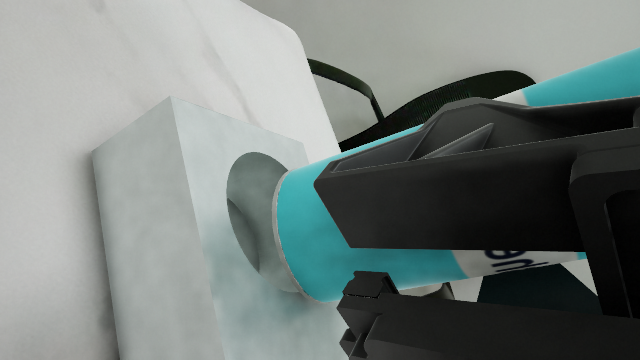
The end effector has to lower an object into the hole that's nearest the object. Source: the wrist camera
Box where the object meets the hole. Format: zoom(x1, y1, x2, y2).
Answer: zoom(180, 20, 520, 360)
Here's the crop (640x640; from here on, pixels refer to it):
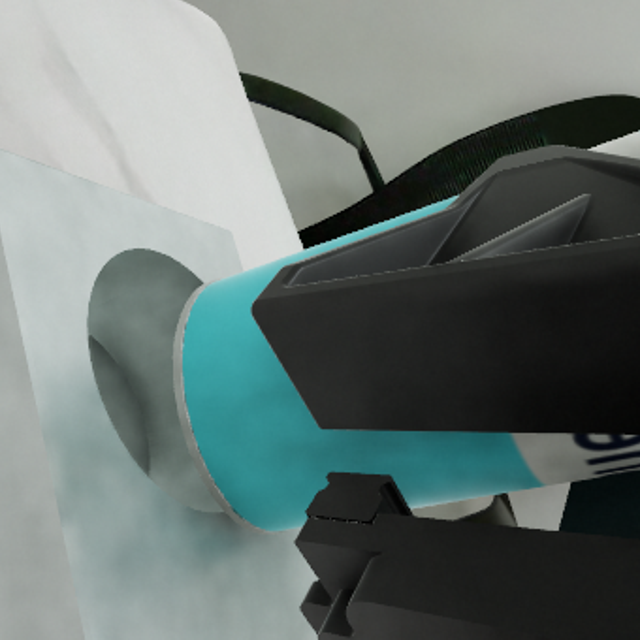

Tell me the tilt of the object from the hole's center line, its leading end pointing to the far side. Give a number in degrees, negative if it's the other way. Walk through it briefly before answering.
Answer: If it were straight, the object would be seen about 61° from end-on
It's seen about 60° from end-on
Its back end leans 61 - 60 = 1° to the near side, so its leading end points to the far side
So: 1

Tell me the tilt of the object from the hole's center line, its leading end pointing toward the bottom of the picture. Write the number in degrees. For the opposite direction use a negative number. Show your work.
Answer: Leading end at [250, 402]
10 mm back along its center line: [285, 393]
If it were straight, that would be at [284, 389]
The difference has a component of 4.5 px toward the bottom of the picture
At about 4.17 px/mm, that's 4.5 / 4.17 = 1.1 mm
Its back end leans asin(1.1 / 10) = 6° that way, so its leading end points toward the top of the picture
So: -6

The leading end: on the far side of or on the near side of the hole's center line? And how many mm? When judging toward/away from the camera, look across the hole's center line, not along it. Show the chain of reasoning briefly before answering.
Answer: Leading end at [250, 402], hole at [187, 374]
Gap along the axis ≈ 3.8 mm
Pushed straight in, it lands at [238, 407]
Its miss has a component of 34.5 px to the far side
Scale that way ≈ 2.17 px/mm
Offset = 34.5 / 2.17 = 15.9 mm
So: Far side, 15.9 mm

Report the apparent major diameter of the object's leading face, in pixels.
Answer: 260 px

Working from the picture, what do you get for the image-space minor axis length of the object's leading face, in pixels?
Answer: 129 px

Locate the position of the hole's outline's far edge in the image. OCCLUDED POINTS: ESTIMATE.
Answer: [248, 352]

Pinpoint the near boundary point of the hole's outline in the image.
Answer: [103, 404]

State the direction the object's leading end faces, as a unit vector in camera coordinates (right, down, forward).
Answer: [-0.85, 0.28, 0.45]

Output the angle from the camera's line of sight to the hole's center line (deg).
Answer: 58°

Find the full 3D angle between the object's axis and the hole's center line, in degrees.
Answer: 6°
